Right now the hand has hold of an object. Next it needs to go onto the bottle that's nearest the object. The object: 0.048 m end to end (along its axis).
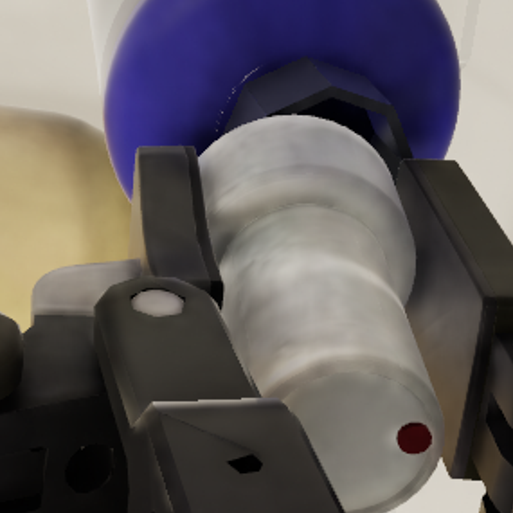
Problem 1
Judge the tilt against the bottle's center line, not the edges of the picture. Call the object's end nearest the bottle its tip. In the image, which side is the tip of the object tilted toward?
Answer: Right
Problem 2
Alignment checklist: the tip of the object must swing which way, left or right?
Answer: left
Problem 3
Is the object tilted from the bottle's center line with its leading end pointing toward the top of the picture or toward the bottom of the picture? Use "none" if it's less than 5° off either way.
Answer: none
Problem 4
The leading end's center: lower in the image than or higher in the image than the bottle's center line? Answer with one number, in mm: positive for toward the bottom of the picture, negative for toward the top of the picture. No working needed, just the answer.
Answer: +5.0
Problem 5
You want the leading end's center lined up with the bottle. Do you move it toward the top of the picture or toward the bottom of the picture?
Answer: Up
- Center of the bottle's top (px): [328, 171]
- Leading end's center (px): [284, 216]
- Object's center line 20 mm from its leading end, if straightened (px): [332, 290]
